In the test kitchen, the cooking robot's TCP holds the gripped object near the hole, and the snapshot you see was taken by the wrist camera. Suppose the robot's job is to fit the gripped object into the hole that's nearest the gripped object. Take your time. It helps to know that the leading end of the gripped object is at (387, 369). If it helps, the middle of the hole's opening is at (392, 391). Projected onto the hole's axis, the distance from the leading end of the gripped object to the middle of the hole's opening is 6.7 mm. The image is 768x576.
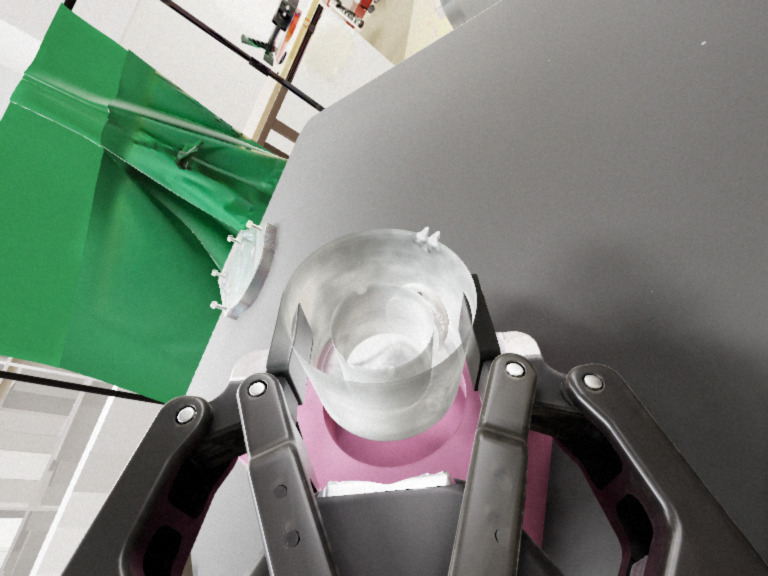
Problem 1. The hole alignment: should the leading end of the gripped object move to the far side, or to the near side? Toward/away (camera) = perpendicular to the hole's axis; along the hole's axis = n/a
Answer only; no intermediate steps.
Near side
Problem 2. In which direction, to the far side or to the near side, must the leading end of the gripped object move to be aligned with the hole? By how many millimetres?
Near side, 6.0 mm
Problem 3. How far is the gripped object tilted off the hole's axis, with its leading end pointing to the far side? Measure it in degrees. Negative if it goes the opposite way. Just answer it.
+7
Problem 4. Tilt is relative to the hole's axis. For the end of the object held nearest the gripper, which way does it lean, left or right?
right
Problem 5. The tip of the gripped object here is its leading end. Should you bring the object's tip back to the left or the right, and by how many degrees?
The right, 6°
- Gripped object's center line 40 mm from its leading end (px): (380, 311)
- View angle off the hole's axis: 31°
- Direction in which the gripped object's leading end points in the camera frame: [0.07, 0.64, 0.76]
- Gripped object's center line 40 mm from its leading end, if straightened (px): (363, 304)
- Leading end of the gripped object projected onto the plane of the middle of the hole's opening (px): (391, 378)
